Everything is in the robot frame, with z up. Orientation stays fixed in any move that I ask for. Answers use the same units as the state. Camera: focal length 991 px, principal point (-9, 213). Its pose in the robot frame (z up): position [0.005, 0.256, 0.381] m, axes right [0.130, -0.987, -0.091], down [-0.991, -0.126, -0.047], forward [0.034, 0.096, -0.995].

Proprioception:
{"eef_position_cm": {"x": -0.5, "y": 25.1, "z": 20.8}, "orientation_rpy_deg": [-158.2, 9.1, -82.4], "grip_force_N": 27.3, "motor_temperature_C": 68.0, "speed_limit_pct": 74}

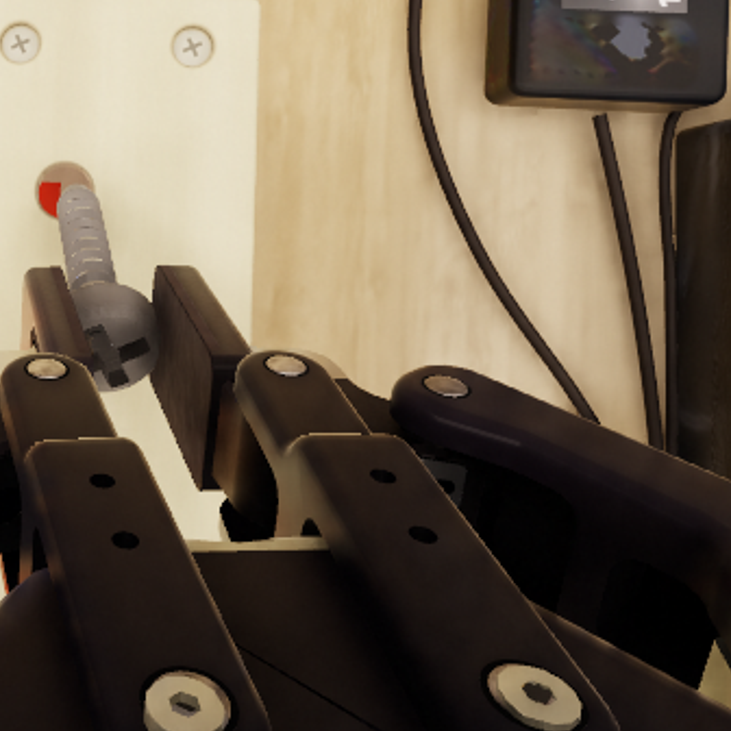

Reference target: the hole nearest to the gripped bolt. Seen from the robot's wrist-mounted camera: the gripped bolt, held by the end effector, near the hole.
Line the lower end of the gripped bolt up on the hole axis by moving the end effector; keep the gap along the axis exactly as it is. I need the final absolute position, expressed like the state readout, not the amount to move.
{"x": -0.4, "y": 25.4, "z": 20.8}
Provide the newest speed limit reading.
74%
